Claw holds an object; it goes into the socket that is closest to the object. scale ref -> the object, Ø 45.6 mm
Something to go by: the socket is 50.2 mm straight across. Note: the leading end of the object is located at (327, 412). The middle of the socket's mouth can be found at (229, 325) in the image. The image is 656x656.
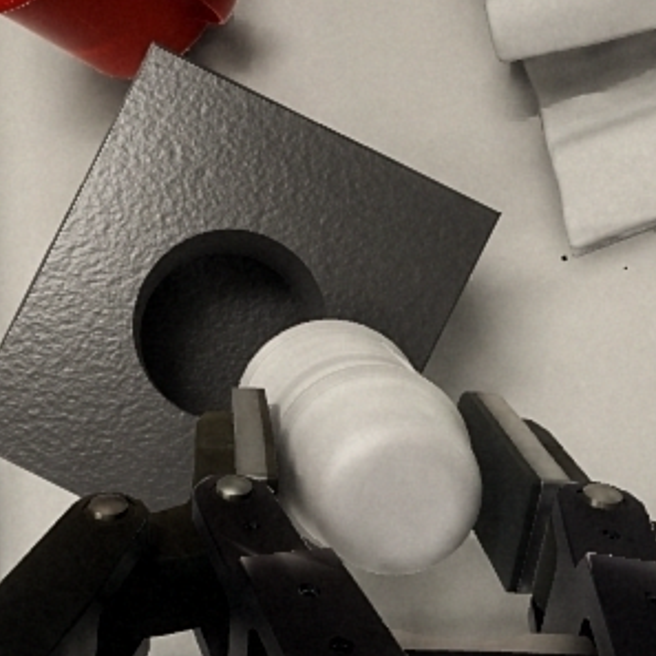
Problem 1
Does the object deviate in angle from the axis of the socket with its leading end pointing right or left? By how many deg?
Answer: 1° right
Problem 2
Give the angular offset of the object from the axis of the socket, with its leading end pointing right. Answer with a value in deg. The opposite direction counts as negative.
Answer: 1
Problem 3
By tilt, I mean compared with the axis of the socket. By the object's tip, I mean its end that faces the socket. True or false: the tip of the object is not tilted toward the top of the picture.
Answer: False
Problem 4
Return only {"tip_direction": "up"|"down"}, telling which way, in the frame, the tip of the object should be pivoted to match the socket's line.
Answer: {"tip_direction": "down"}
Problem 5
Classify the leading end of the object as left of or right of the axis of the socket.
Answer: Right
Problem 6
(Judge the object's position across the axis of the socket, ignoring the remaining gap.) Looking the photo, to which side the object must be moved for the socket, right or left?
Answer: Left
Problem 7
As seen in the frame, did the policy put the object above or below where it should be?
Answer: Below
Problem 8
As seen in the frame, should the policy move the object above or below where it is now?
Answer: Above
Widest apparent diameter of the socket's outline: 195 px
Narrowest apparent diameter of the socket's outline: 193 px
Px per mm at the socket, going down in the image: 3.9
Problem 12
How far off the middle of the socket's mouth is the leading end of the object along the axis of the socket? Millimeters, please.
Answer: Unclear from nearly end-on: about 0 to 14 mm. A side view would settle it.
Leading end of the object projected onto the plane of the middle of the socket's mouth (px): (321, 411)
